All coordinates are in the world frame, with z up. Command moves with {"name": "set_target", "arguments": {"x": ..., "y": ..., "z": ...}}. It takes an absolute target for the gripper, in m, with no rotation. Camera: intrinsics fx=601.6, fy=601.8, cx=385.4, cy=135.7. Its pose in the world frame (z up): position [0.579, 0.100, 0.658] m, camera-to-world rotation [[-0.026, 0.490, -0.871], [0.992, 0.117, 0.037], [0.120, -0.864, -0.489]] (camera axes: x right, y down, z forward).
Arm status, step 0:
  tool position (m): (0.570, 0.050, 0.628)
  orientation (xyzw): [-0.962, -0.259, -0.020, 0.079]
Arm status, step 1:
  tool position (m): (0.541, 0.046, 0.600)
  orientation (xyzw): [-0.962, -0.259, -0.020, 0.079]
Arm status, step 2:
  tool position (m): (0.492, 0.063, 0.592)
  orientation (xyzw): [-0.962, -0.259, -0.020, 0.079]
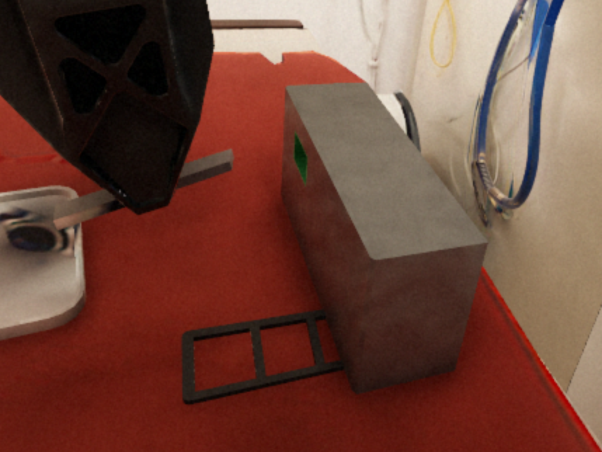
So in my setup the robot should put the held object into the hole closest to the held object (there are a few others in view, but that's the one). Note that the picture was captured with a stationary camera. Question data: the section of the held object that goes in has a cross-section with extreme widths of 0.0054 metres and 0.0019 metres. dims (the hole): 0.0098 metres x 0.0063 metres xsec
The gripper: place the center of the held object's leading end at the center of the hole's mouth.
{"name": "set_target", "arguments": {"x": 0.485, "y": 0.074, "z": 0.589}}
